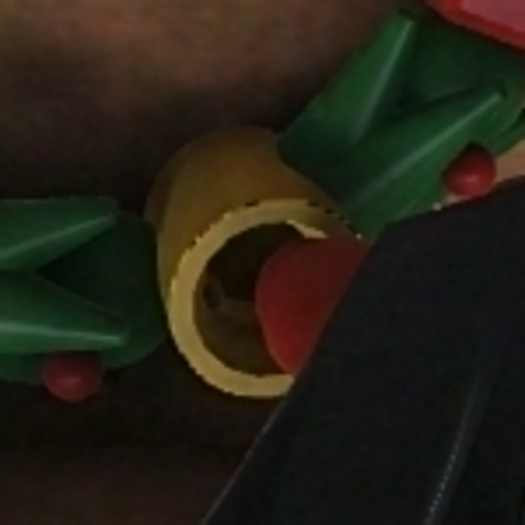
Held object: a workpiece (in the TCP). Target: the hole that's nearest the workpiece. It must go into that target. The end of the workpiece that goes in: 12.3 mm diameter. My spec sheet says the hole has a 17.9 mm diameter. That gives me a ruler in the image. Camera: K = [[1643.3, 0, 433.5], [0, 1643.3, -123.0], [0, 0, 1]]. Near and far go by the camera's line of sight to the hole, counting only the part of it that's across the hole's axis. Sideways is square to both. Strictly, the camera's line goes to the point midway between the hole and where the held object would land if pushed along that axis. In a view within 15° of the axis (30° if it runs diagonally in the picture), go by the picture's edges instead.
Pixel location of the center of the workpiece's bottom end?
(303, 288)
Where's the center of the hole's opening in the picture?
(274, 299)
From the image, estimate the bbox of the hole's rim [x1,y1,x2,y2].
[193, 222, 353, 375]
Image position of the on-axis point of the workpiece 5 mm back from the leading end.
(317, 298)
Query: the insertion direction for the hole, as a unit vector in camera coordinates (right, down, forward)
[-0.27, -0.16, 0.95]
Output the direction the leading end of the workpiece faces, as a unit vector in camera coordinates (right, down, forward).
[-0.39, 0.00, 0.92]
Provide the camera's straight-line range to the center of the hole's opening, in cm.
19.5 cm
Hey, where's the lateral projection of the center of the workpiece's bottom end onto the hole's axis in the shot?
(280, 312)
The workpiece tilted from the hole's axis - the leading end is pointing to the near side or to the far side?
Far side
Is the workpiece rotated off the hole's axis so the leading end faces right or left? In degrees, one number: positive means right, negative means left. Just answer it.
-11
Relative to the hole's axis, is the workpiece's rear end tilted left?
No
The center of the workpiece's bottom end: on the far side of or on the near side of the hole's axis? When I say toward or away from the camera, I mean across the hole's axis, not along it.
Near side
